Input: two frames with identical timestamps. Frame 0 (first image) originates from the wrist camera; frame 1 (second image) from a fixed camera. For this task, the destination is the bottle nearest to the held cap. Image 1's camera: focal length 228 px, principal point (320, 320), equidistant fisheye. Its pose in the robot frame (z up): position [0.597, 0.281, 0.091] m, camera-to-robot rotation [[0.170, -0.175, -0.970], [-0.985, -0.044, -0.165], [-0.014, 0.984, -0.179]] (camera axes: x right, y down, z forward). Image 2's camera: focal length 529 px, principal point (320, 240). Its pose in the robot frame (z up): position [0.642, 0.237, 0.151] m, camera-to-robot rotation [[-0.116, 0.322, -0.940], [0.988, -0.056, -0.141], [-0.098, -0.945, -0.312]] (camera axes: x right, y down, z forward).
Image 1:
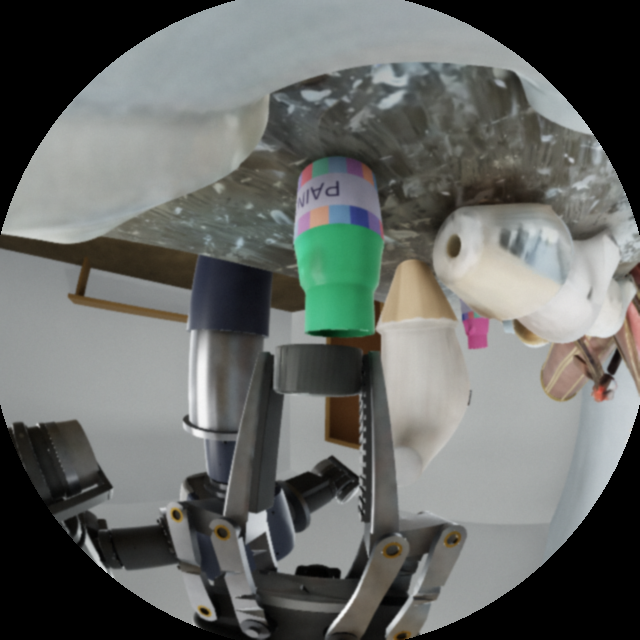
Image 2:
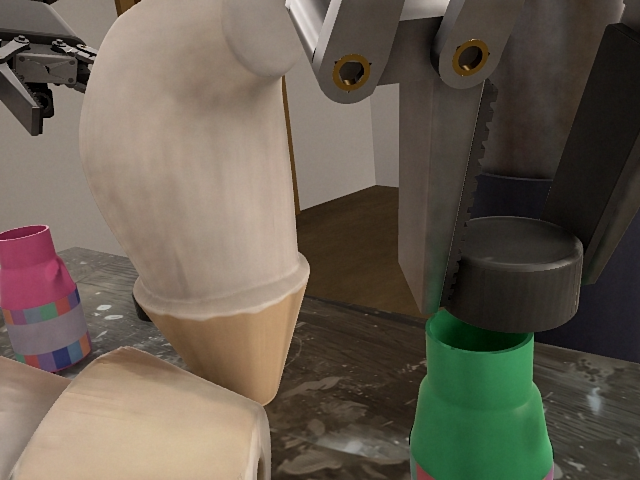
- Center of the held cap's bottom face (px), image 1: (318, 350)
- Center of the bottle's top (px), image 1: (339, 333)
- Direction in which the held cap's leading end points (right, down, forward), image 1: [0.03, -0.97, 0.25]
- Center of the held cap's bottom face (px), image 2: (505, 297)
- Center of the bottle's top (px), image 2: (478, 327)
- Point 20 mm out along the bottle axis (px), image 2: (477, 258)
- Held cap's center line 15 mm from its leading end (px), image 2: (508, 246)
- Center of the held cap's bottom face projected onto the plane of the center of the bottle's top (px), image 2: (504, 319)
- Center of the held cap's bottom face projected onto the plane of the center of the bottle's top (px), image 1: (318, 334)

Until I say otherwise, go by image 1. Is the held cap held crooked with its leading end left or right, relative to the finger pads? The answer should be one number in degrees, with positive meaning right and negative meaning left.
1

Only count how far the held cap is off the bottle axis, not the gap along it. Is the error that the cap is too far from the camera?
Yes

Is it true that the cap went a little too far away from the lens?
Yes

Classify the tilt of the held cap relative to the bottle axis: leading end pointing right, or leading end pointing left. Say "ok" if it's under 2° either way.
ok

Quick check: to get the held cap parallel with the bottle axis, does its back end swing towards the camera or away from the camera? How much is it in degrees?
Away, 4°

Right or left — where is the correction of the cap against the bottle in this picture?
Right

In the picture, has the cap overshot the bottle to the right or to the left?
It has overshot to the left.
